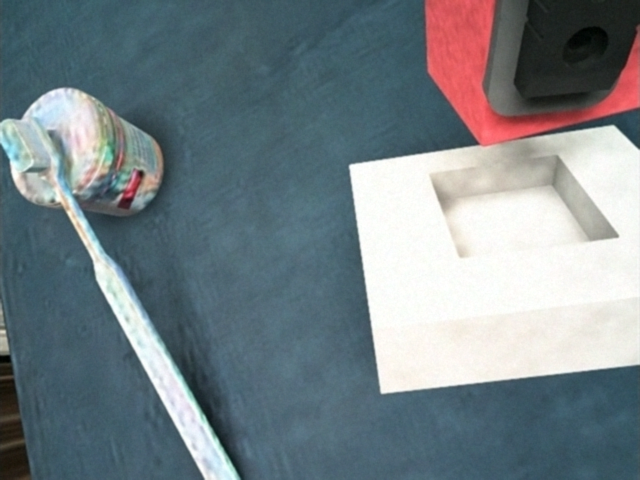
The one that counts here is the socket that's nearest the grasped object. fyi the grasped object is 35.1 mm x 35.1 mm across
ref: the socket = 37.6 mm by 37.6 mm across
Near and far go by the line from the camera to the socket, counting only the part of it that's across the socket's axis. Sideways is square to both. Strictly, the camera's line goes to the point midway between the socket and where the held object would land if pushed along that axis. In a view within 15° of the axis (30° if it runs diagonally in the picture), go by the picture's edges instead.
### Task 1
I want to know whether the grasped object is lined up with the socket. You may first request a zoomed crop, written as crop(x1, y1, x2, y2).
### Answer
crop(310, 0, 640, 330)
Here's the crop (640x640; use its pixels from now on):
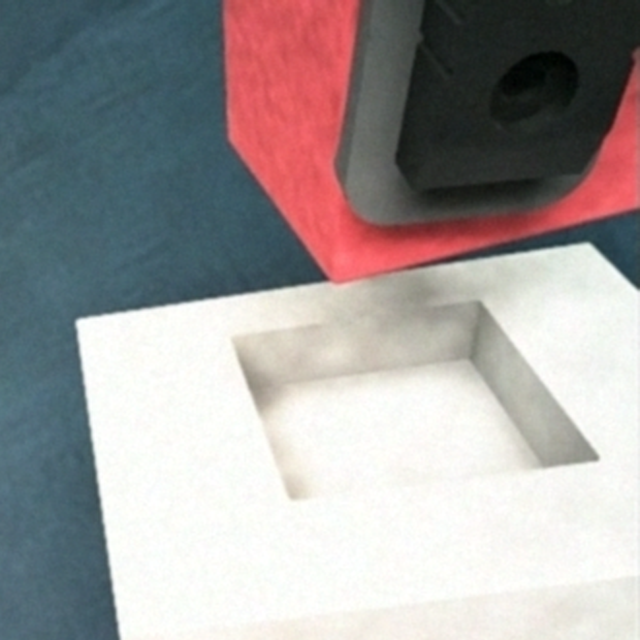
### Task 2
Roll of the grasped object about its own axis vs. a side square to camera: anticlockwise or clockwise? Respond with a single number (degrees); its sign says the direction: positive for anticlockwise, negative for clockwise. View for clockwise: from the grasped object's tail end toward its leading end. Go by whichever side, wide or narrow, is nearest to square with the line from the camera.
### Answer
28.1
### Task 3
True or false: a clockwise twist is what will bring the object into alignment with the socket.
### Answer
True
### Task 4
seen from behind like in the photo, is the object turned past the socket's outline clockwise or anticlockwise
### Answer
anticlockwise
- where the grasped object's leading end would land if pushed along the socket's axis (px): (394, 392)
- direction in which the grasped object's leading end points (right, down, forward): [0.19, 0.70, 0.69]
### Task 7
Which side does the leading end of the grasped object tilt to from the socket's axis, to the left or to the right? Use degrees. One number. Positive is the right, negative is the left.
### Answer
0.5
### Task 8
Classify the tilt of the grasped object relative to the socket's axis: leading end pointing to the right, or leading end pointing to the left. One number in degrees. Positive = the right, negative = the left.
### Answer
0.5
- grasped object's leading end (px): (422, 168)
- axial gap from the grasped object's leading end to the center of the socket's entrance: 32.4 mm
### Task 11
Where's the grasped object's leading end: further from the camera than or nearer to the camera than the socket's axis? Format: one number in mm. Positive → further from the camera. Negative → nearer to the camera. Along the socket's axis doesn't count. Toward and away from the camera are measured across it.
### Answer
-0.3
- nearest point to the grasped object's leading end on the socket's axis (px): (421, 167)
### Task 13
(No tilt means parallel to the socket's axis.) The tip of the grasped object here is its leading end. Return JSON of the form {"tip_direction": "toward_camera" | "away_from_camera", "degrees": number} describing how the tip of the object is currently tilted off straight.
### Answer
{"tip_direction": "away_from_camera", "degrees": 4.4}
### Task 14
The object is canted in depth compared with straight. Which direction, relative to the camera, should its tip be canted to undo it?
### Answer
Toward the camera
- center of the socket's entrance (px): (393, 391)
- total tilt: 4.4 degrees
